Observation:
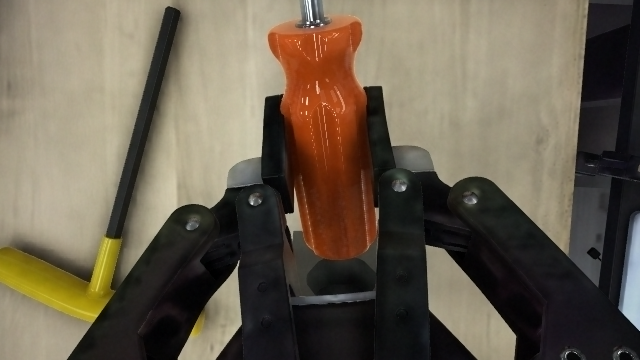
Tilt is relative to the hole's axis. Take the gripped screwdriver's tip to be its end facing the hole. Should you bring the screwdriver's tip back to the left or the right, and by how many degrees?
The left, 5°
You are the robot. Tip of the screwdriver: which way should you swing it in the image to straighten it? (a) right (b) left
b
